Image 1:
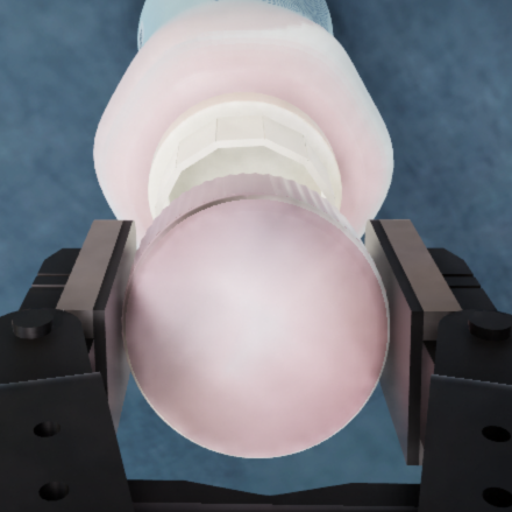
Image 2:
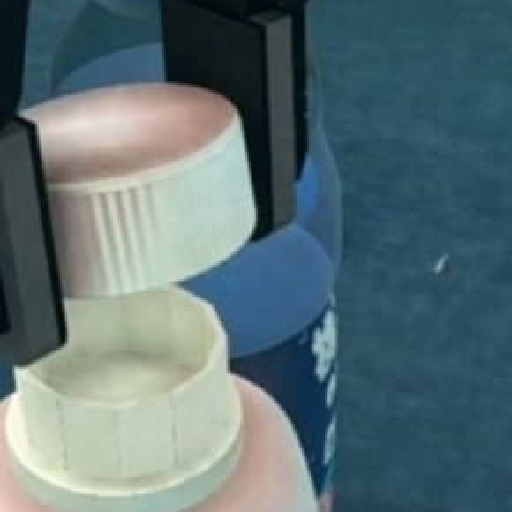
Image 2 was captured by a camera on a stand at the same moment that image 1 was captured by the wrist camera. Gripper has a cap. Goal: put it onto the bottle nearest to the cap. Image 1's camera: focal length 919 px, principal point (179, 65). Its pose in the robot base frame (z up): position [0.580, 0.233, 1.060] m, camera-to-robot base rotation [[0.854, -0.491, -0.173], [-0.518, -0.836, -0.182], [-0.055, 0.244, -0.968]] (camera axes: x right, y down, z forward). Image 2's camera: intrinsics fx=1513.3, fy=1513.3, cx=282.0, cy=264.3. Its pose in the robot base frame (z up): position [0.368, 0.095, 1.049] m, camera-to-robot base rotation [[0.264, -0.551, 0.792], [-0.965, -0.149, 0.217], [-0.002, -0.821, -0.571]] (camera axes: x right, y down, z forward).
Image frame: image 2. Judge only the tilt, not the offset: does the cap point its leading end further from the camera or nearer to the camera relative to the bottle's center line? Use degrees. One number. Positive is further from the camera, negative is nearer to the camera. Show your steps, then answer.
If it were straight, the cap would be seen about 56° from end-on
It's seen about 66° from end-on
Its tail end leans 66 - 56 = 10° further from the camera, so its leading end points nearer to the camera
Answer: -10
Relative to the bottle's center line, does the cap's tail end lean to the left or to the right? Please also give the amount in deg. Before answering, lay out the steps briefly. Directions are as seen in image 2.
Leading end at (125, 237)
10 mm back along its center line: (113, 177)
If it were straight, that would be at (121, 181)
The difference has a component of 7.5 px to the left
At about 6.79 px/mm, that's 7.5 / 6.79 = 1.1 mm
Its tail end leans asin(1.1 / 10) = 6° that way, so its leading end points to the right
Answer: Left, 6 degrees
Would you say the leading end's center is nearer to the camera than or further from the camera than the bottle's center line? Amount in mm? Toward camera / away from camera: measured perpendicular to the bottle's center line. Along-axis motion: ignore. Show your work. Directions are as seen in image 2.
Image 2: leading end at (125, 237), bottle at (119, 339)
Image 1: leading end at (250, 293), bottle at (245, 224)
Let g be the gap along the axis, d the offset away from image 2's camera, and s the offset to the right in image 2
s ≈ 2.1 mm
In image 2 it looks 15.3 mm out along the axis: 0.79 g + 0.61 d = 15.3
In image 1 it looks 11.1 mm out along the axis: 0.41 g - 0.71 d + 0.57 s = 11.1
Solving: g = 20.8 mm, d = -1.9 mm
Answer: Nearer, 1.9 mm
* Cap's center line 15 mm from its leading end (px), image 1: (253, 323)
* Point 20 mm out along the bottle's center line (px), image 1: (247, 274)
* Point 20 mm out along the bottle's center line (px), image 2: (111, 236)
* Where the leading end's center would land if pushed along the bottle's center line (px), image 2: (133, 346)
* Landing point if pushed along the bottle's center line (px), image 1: (248, 239)
